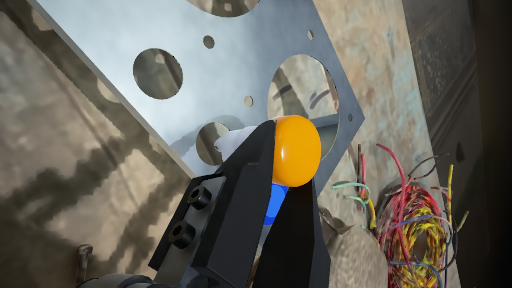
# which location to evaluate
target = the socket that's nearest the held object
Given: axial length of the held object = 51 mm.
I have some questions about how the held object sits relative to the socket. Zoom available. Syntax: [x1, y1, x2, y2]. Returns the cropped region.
[170, 50, 310, 190]
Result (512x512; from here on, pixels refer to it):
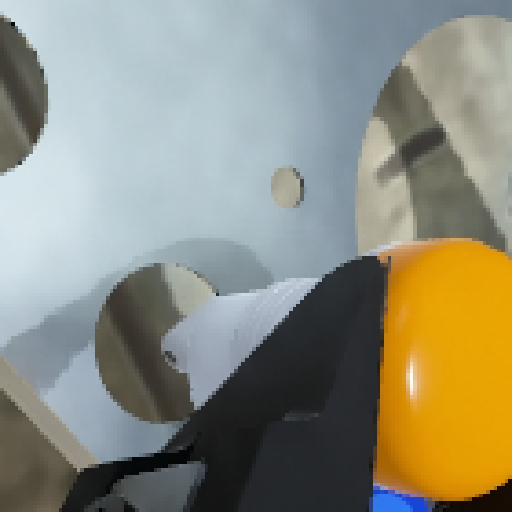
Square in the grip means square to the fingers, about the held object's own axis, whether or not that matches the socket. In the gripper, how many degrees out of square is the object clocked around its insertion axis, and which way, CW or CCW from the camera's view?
12° CW
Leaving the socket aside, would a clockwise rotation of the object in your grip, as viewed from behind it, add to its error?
Yes
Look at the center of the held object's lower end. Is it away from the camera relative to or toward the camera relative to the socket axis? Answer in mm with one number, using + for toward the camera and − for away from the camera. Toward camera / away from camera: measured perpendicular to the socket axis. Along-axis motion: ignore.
-6
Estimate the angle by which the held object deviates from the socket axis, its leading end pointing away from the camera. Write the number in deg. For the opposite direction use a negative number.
-1
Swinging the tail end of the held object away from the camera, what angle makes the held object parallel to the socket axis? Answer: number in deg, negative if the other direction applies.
-1
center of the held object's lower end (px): (204, 358)
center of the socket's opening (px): (167, 343)
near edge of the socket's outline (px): (93, 339)
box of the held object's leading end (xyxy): [150, 293, 254, 424]
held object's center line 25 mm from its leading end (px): (325, 363)
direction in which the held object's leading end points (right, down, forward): [-0.66, -0.01, 0.75]
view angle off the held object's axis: 35°
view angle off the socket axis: 32°
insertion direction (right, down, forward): [-0.64, -0.02, 0.77]
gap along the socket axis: 0 mm
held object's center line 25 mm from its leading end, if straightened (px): (322, 365)
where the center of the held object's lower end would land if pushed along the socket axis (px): (202, 358)
